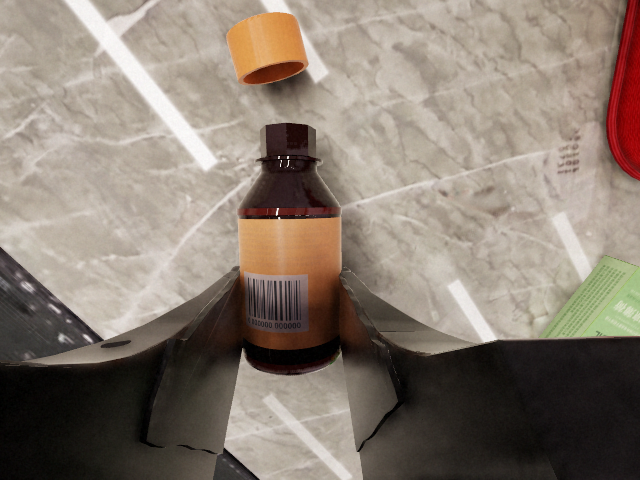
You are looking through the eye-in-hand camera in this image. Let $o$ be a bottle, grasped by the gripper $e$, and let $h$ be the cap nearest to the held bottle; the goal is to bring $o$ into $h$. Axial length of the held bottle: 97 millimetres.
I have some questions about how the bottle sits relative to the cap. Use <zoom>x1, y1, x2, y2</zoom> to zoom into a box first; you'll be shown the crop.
<zoom>160, 10, 470, 320</zoom>
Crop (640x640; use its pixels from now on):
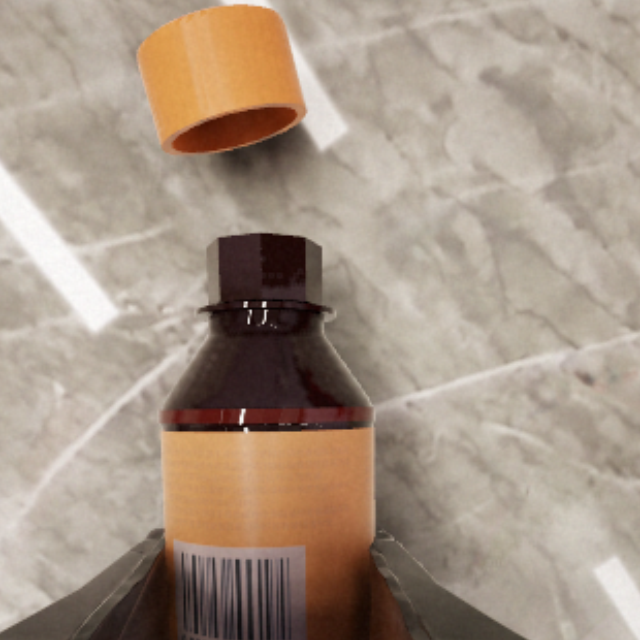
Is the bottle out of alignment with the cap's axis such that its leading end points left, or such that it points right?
right
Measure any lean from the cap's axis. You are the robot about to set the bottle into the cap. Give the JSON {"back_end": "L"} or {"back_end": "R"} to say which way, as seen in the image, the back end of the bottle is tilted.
{"back_end": "L"}
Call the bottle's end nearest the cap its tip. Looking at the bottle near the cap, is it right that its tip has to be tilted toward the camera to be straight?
Yes
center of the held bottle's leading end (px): (264, 246)
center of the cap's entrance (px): (234, 131)
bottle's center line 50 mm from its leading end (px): (270, 493)
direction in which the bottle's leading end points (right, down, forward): [-0.01, -0.99, -0.11]
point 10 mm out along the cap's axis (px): (249, 187)
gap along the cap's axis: 20.9 mm
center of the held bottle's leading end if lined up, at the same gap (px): (265, 245)
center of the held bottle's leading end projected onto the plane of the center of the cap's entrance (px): (234, 133)
